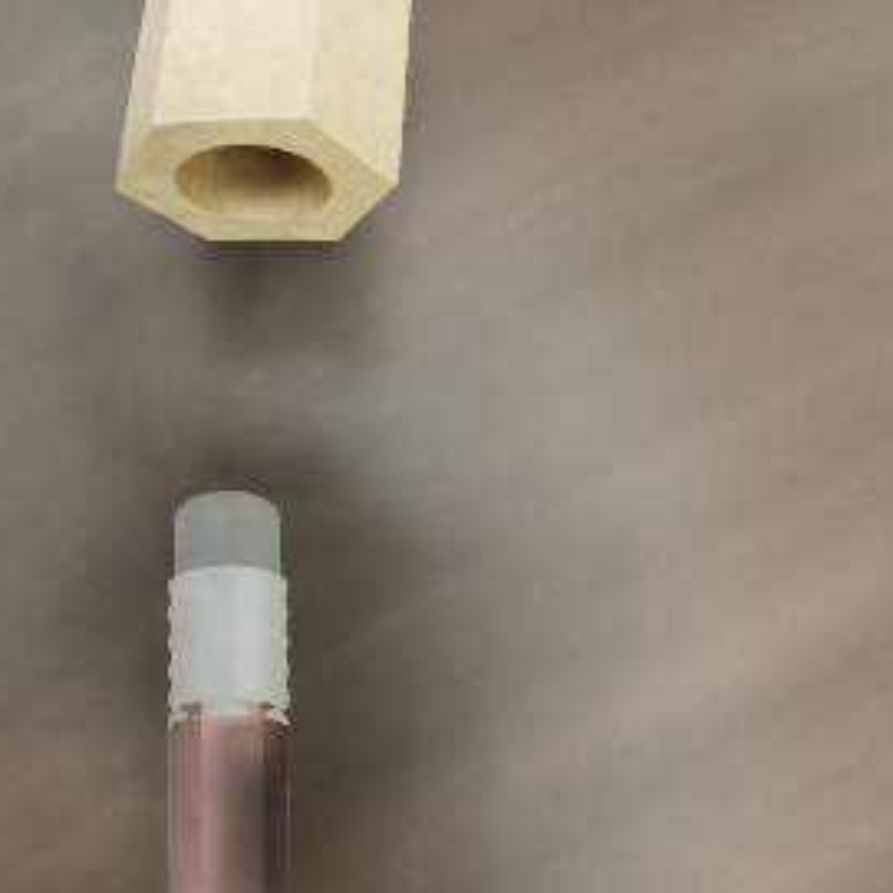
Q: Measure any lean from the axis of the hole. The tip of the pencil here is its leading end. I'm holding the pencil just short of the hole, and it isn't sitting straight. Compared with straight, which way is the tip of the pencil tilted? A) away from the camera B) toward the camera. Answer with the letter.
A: A

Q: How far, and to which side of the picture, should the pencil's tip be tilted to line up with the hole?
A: 5° to the right

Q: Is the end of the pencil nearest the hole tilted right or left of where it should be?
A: left
